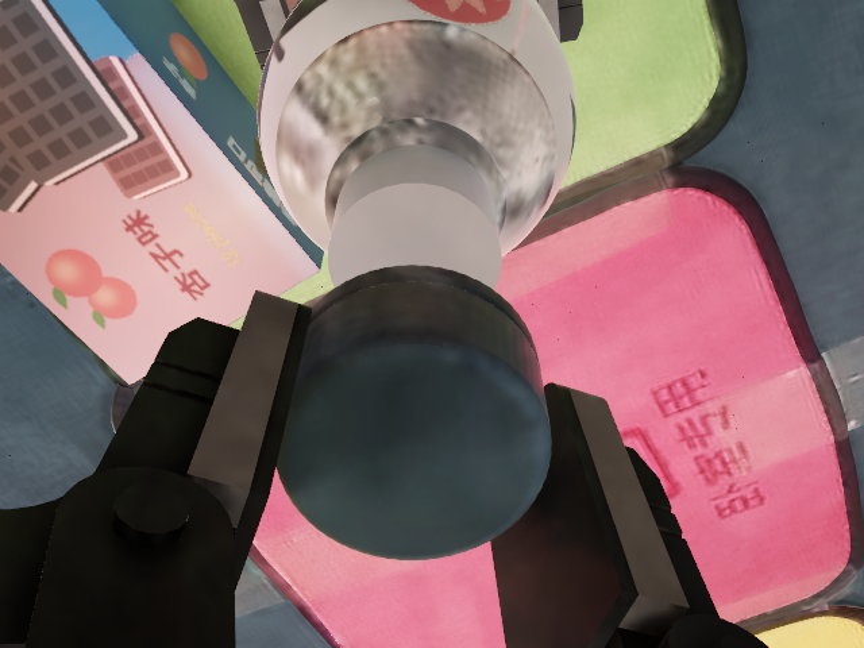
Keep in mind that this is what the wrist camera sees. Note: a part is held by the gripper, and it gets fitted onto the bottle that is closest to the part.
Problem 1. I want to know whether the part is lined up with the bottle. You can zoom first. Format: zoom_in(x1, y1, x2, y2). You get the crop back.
zoom_in(200, 90, 650, 540)
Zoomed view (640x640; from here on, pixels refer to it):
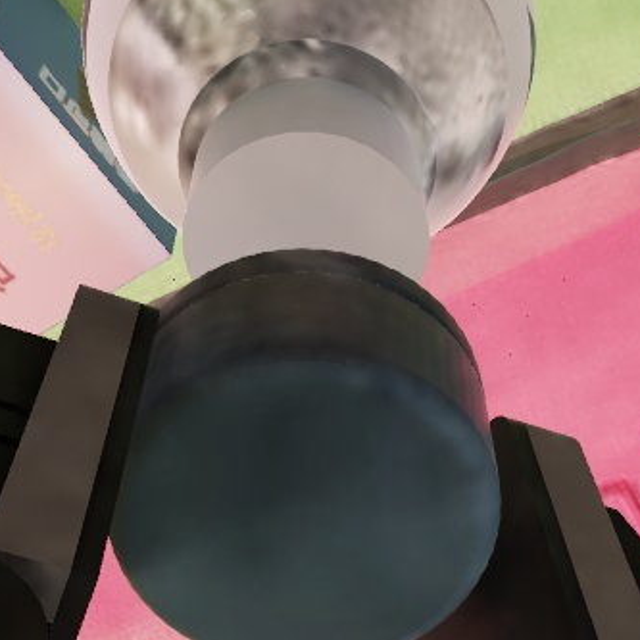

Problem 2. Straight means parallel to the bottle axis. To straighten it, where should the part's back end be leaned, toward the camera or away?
It should be leaned away from the camera.

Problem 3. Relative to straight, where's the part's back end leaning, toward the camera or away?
It's leaning toward the camera.

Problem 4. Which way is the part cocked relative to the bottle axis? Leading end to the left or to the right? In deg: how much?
0.5° left
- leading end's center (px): [303, 407]
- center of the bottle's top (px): [306, 246]
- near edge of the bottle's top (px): [307, 130]
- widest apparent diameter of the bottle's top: 247 px
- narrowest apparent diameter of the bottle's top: 217 px
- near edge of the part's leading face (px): [305, 244]
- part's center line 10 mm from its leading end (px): [303, 472]
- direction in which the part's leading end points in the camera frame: [-0.02, -0.48, 0.87]
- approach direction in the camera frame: [-0.01, -0.54, 0.84]
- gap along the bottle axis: 2.96 cm
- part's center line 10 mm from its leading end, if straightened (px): [302, 479]
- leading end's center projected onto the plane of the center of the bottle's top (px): [305, 245]
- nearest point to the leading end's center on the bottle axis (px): [304, 408]
